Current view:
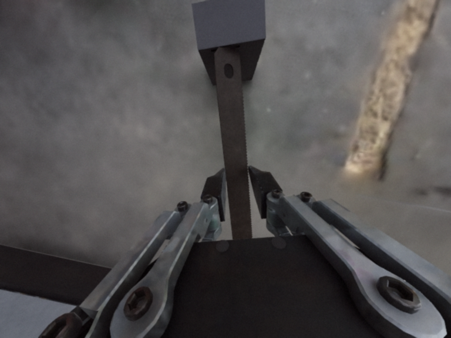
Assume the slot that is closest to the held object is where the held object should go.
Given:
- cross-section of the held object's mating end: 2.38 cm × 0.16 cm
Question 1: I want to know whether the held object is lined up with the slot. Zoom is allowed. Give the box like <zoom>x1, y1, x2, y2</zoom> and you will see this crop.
<zoom>180, 20, 310, 150</zoom>
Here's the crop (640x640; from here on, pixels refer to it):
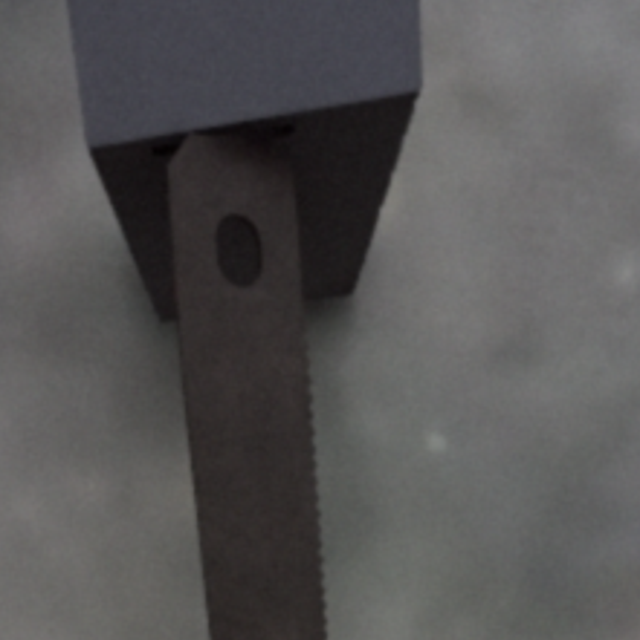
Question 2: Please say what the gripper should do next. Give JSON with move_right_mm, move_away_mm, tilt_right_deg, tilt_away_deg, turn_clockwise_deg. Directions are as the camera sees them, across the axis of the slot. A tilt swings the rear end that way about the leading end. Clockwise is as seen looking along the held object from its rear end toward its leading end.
{"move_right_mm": -0.9, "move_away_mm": 0.4, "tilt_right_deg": 0, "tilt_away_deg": 0, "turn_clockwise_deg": -22}
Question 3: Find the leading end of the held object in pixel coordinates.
(227, 140)
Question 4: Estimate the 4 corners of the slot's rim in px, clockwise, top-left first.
(150, 147), (295, 123), (294, 133), (152, 157)
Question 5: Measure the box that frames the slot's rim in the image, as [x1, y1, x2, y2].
[150, 123, 295, 157]
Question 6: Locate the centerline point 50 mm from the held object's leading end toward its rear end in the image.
(254, 452)
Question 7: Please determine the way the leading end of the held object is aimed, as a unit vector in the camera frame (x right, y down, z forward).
[-0.10, -0.97, -0.24]
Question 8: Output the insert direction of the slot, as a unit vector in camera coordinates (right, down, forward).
[-0.11, -0.97, -0.23]
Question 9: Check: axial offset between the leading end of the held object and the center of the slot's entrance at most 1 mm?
Yes
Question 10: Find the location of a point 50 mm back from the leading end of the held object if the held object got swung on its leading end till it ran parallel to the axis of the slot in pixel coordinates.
(256, 452)
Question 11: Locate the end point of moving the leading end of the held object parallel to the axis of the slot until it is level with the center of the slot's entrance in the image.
(227, 137)
